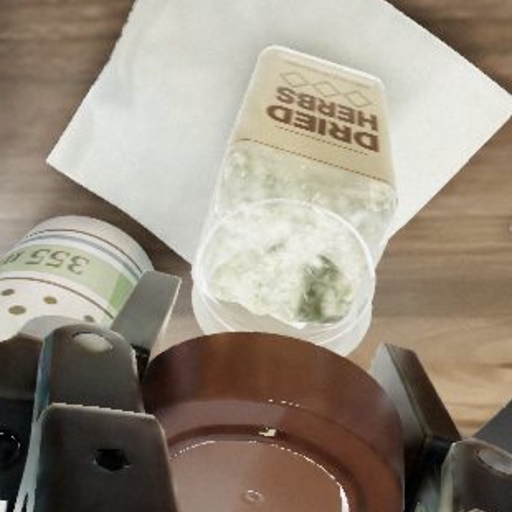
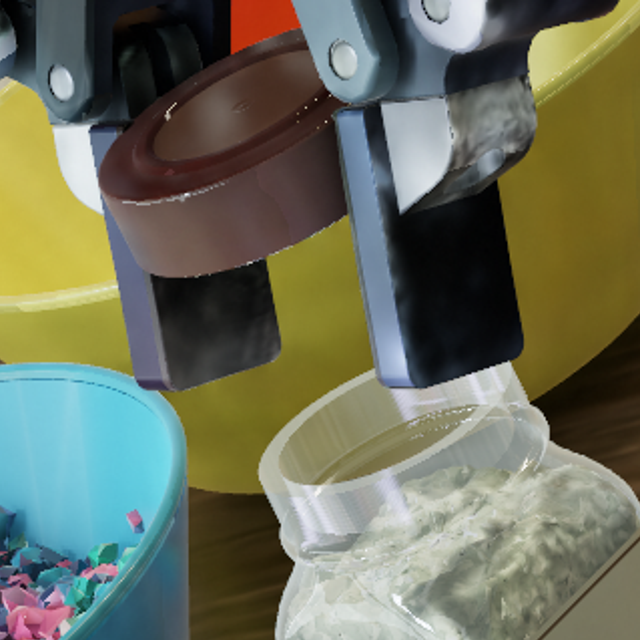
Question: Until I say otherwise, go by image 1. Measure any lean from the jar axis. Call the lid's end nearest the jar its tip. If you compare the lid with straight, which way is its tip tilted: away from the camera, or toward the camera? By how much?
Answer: Toward the camera, 2 degrees
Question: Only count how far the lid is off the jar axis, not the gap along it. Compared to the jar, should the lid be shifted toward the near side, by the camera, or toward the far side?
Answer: Toward the far side, 2.6 mm.
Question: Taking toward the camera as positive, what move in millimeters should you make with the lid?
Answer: -2.6 mm
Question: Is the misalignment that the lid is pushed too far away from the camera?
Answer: No
